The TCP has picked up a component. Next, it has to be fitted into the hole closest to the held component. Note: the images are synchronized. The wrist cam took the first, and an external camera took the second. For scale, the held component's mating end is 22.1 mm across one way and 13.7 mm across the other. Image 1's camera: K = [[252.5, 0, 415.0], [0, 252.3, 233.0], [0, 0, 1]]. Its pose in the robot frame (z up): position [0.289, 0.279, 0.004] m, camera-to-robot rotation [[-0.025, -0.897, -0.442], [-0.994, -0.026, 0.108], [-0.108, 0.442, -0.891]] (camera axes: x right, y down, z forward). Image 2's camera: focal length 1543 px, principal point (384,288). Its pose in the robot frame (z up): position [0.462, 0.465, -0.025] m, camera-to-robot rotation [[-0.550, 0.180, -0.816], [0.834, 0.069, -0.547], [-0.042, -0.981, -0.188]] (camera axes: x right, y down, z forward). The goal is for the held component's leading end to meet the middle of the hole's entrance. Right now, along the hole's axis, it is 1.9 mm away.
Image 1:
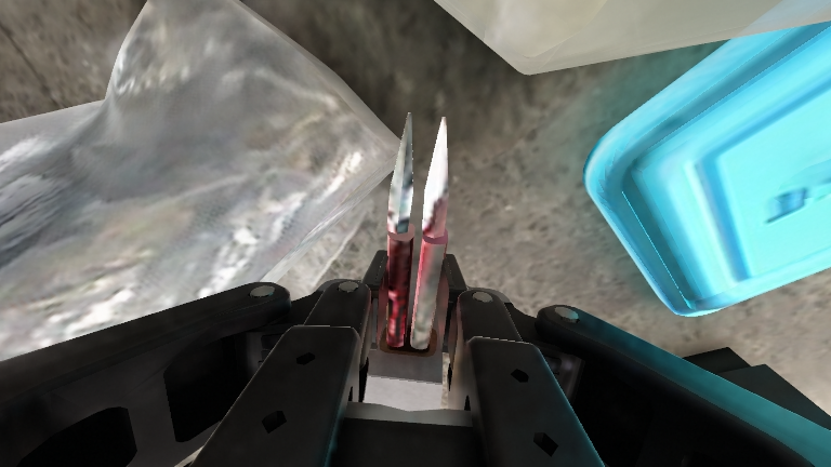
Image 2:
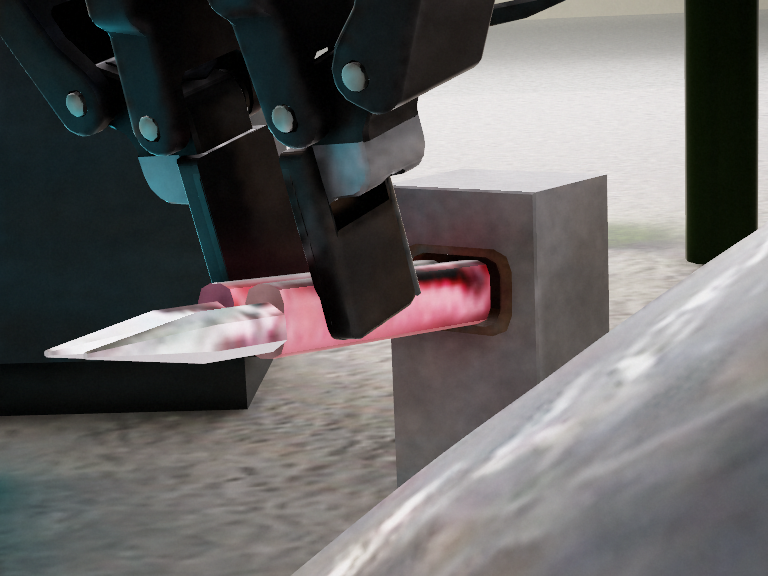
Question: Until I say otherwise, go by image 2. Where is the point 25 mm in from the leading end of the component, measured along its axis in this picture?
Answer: (375,302)
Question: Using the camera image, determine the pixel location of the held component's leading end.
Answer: (450,291)
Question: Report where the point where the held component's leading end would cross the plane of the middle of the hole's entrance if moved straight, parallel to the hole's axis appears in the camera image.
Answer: (455,289)
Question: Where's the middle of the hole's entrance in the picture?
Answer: (454,289)
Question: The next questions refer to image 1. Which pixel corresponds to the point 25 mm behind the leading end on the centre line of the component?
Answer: (411,302)
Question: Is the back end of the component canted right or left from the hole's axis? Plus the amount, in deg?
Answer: Right, 3°
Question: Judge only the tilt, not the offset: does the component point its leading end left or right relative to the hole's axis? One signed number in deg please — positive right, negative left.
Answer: -3
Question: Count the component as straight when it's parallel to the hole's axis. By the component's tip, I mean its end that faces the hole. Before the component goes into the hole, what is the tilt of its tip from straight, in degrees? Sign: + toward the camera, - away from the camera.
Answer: -5°
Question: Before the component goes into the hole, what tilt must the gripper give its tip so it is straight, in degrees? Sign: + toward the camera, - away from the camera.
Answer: +5°
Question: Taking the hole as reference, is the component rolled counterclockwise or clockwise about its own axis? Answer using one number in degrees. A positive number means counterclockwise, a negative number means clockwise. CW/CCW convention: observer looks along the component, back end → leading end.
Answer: 4
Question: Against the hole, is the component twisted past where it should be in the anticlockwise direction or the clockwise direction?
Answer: anticlockwise
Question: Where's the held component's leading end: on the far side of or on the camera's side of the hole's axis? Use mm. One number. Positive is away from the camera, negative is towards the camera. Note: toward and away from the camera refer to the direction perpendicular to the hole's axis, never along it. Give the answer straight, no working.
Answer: 0.1
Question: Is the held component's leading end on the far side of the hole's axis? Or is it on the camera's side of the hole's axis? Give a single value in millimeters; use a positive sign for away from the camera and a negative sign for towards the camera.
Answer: 0.1
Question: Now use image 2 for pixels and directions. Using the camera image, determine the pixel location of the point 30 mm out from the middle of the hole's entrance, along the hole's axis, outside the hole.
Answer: (372,315)
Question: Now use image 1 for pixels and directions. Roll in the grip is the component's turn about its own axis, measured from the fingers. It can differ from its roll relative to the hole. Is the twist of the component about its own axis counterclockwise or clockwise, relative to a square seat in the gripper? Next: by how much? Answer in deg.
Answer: 0°
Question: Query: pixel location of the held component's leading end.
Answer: (408,336)
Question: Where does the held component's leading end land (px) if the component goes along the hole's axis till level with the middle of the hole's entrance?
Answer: (408,339)
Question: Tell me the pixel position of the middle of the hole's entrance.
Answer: (408,339)
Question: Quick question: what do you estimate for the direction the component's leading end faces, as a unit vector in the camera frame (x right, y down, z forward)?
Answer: [-0.08, 0.85, 0.53]
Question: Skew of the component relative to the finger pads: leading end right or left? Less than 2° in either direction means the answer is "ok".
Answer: ok
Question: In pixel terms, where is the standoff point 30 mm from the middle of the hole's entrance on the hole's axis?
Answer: (409,293)
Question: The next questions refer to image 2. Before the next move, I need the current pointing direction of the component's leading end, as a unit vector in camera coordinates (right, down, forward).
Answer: [0.64, -0.09, 0.76]
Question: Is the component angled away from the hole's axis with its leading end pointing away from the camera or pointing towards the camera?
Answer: Towards
